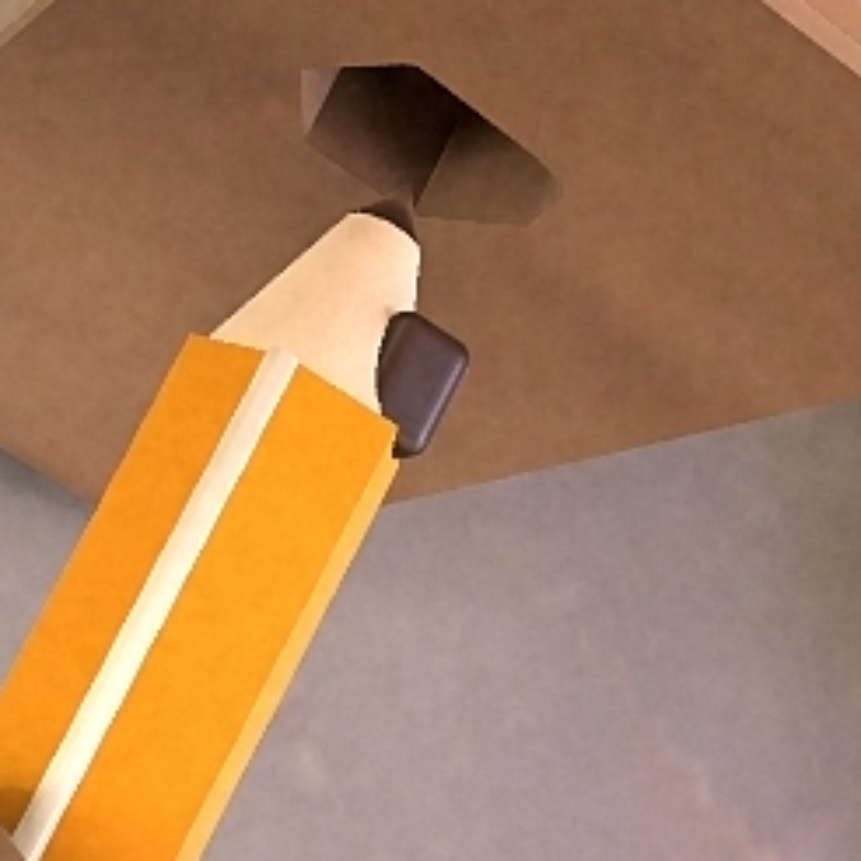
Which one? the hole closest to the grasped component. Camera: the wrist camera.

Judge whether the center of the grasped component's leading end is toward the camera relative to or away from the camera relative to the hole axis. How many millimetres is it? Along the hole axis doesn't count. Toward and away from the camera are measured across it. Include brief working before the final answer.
Leading end at [410, 181], hole at [421, 148]
Gap along the axis ≈ 1.4 mm
Pushed straight in, it lands at [425, 152]
Its miss has a component of 2.2 px away from the camera
Scale that way ≈ 11.73 px/mm
Offset = 2.2 / 11.73 = 0.2 mm
Answer: Away, 0.2 mm

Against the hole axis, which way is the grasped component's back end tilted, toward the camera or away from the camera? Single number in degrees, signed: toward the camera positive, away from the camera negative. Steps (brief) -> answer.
Leading end at [410, 181]
20 mm back along its center line: [177, 628]
If it were straight, that would be at [188, 624]
The difference has a component of 10.3 px away from the camera
At about 6.61 px/mm, that's 10.3 / 6.61 = 1.6 mm
Its back end leans asin(1.6 / 20) = 5° that way, so its leading end points toward the camera
Answer: -5
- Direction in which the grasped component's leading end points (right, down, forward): [0.46, -0.87, 0.16]
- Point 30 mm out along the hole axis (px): [81, 826]
